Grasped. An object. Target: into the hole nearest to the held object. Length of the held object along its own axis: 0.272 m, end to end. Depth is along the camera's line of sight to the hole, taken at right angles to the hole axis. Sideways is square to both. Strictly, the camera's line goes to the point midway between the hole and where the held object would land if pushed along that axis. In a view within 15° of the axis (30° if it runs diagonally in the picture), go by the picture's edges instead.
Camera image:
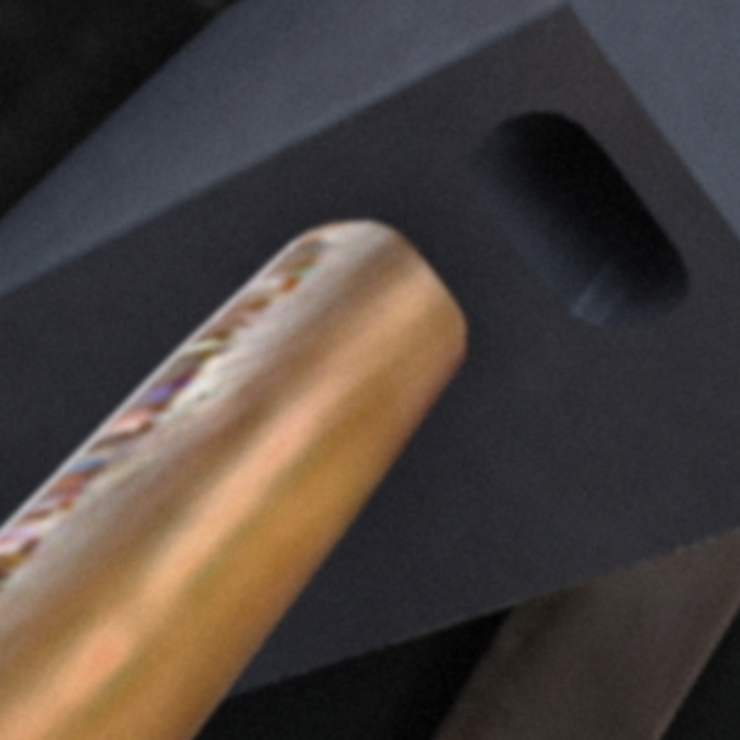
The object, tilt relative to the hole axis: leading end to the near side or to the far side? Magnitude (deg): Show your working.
If it were straight, the object would be seen about 49° from end-on
It's seen about 50° from end-on
Its back end leans 50 - 49 = 1° to the far side, so its leading end points to the near side
=> 1° to the near side
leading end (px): (390, 286)
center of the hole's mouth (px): (577, 223)
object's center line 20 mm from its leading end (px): (193, 517)
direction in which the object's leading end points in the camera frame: [0.44, -0.57, 0.70]
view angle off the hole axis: 45°
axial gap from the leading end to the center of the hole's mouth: 9.5 mm
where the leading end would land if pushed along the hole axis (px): (471, 193)
